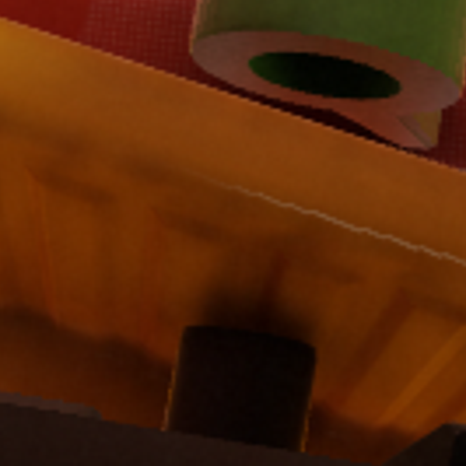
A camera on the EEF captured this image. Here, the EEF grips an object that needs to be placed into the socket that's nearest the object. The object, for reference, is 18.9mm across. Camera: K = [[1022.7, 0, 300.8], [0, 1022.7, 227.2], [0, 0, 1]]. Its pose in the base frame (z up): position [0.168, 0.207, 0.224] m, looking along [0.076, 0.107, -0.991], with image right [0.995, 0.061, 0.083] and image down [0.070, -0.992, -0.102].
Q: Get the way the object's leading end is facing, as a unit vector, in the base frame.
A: [0.10, 0.99, -0.06]

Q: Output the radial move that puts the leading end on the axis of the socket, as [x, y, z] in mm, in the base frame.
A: [3.7, -0.4, 6.0]

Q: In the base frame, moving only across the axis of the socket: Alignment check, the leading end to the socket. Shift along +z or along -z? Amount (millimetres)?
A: +z, 6.0 mm

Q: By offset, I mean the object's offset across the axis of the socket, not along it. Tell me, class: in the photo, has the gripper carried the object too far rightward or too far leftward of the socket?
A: It has carried it too far leftward.

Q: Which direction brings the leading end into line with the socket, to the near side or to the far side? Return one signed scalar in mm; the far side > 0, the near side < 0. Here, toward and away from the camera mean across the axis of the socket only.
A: -5.8

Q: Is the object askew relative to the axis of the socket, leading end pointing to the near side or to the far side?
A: Far side
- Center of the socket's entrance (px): [324, 77]
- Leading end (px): [250, 334]
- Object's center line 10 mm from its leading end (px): [238, 408]
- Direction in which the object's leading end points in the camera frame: [0.16, -0.97, 0.17]
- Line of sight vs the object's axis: 86.3°
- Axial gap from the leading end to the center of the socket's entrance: 35.5 mm
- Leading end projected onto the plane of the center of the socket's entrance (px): [293, 83]
